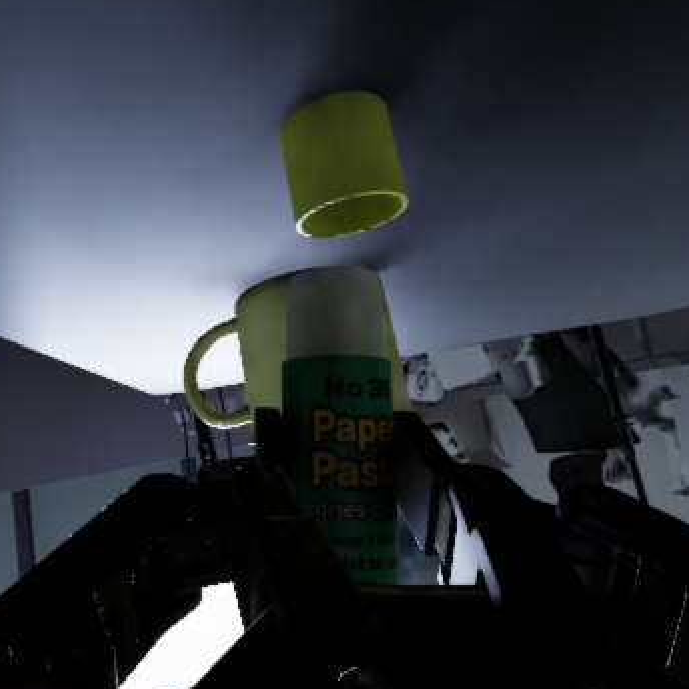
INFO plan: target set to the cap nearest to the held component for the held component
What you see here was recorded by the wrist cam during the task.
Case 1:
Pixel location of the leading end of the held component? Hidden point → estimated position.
(333, 278)
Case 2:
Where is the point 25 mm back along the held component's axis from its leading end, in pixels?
(335, 363)
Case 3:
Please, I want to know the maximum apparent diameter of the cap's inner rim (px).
105
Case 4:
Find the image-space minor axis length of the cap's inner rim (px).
34
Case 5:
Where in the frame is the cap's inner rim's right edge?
(403, 204)
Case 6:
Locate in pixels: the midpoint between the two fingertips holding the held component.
(332, 441)
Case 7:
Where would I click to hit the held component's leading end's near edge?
(329, 265)
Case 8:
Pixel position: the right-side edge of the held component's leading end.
(378, 275)
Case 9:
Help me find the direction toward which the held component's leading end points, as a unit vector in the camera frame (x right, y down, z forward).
[0.02, -0.98, 0.18]
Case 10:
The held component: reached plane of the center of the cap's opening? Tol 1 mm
No
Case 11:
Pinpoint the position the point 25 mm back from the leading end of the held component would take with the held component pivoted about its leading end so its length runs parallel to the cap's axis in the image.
(349, 362)
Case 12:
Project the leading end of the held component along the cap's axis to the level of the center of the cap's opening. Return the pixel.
(324, 232)
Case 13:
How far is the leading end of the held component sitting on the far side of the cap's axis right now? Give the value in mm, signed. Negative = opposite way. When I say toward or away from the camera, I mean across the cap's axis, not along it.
8
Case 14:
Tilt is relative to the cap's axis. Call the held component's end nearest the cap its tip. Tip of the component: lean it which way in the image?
Left
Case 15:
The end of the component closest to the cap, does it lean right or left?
It leans right.
